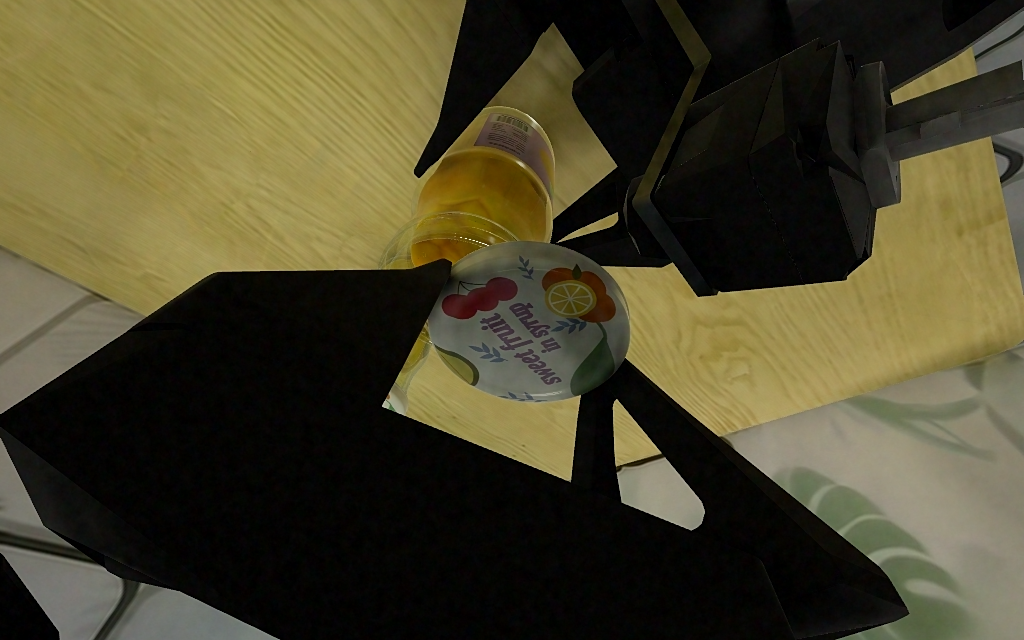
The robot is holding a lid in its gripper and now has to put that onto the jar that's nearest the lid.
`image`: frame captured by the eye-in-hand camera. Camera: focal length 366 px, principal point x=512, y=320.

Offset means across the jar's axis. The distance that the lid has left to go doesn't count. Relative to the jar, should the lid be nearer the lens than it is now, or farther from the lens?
Farther
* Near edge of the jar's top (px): x=464, y=233
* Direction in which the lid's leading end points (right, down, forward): [0.11, -0.67, 0.73]
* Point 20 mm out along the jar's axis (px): x=441, y=346
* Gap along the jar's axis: 10.4 mm
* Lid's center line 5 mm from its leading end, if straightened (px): x=527, y=337
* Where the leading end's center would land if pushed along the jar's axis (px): x=530, y=303
